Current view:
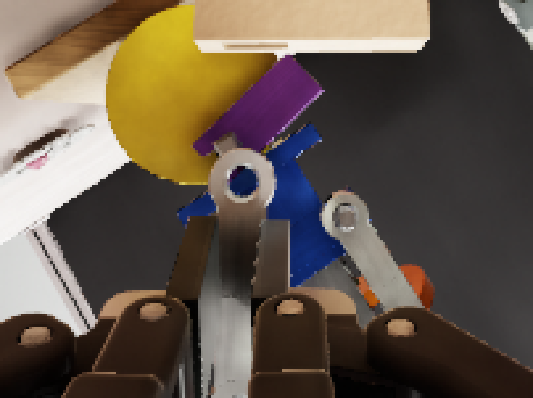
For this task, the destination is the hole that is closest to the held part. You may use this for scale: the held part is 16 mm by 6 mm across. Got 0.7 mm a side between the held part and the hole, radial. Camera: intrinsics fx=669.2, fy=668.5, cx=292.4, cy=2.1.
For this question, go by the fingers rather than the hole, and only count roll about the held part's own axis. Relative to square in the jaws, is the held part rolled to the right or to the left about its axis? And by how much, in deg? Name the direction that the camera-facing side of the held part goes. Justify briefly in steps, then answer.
Across its leading end, its midline runs from (224, 148) to (261, 148)
Square in the fingers, that would run from (224, 148) to (261, 148)
So it's rolled about 0°
Answer: 0 degrees
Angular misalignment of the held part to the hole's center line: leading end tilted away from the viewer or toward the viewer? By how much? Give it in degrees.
Toward, 6 degrees
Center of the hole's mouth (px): (255, 46)
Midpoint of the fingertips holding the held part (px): (241, 262)
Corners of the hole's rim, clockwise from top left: (221, 43), (288, 42), (288, 49), (224, 49)
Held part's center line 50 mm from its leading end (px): (240, 367)
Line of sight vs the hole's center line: 77 degrees
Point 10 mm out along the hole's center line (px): (255, 83)
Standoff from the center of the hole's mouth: 26.7 mm
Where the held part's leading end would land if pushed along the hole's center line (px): (244, 42)
